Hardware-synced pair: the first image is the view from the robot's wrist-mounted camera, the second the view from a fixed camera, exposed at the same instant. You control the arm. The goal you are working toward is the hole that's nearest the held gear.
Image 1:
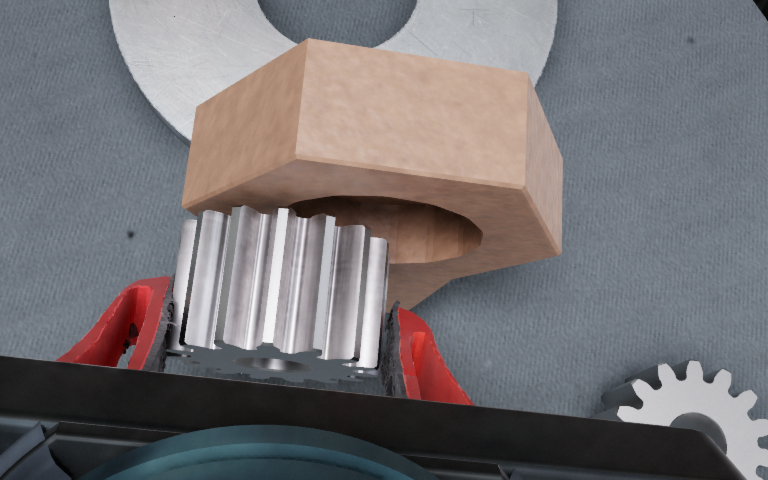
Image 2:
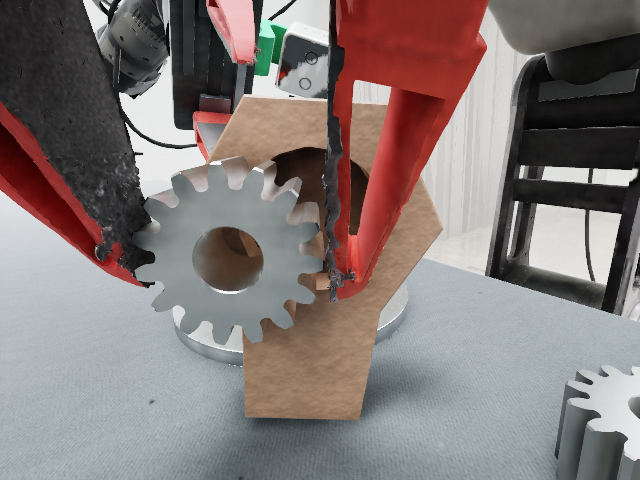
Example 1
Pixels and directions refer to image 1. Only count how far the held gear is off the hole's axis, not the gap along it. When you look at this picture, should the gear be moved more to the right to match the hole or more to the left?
right

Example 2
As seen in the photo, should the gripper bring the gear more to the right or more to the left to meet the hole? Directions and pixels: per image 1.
It should bring it more to the right.
